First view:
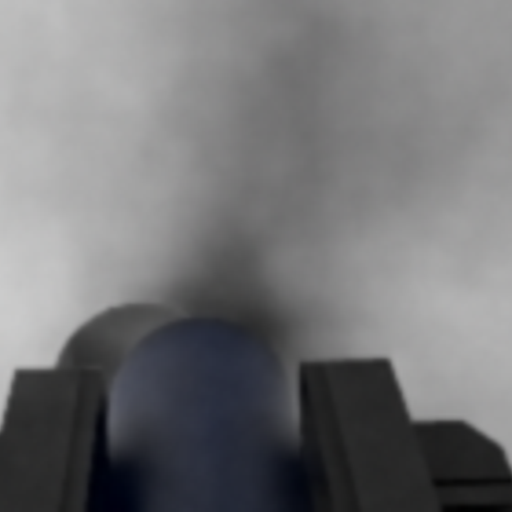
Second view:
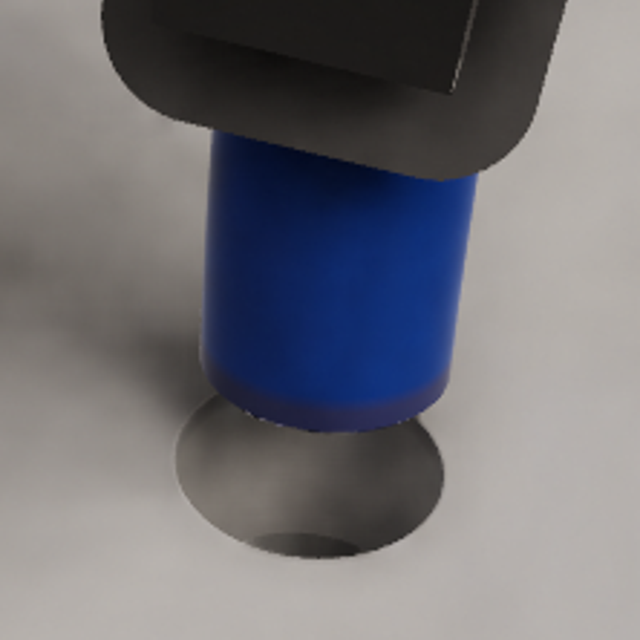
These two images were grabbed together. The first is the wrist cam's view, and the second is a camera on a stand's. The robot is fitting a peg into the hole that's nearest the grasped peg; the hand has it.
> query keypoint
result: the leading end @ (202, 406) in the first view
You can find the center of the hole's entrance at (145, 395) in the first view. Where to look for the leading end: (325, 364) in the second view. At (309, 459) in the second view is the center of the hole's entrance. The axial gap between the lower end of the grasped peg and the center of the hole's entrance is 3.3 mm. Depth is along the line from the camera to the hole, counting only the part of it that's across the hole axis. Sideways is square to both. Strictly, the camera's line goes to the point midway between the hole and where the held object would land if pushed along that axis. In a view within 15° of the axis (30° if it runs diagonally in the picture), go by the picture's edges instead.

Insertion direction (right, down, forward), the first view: [0.11, -0.07, 0.99]
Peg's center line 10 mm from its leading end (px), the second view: (337, 219)
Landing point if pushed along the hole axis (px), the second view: (321, 406)
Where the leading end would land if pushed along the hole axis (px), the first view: (204, 394)
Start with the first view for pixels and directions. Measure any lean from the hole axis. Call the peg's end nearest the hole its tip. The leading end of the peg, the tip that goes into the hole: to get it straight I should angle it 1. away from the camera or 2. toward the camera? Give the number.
2
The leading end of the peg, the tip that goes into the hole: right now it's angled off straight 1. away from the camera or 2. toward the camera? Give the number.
1
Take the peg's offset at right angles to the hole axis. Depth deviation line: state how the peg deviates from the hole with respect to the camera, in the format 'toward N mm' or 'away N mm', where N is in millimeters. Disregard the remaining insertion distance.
toward 1.5 mm
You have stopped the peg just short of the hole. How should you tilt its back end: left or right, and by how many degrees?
Left, 4°
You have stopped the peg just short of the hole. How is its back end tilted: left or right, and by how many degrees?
Right, 4°
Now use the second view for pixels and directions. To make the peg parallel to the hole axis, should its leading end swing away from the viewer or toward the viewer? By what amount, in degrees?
5° away
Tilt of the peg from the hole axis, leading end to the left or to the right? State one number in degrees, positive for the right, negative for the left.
1
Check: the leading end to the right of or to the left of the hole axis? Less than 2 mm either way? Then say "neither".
neither
